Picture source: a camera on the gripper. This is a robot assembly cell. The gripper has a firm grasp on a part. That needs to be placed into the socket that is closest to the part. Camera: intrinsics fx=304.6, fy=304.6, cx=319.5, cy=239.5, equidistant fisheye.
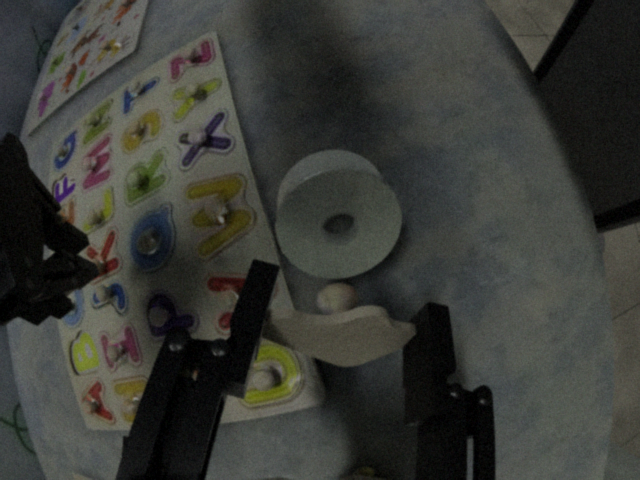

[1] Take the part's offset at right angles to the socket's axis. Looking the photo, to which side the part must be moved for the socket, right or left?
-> Right
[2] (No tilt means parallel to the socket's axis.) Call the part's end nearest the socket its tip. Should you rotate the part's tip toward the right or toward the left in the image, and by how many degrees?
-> Toward the left, 3°
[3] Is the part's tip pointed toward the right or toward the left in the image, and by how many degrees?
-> Toward the right, 3°
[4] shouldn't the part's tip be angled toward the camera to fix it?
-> no
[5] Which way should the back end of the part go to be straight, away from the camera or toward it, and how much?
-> Toward the camera, 13 degrees.
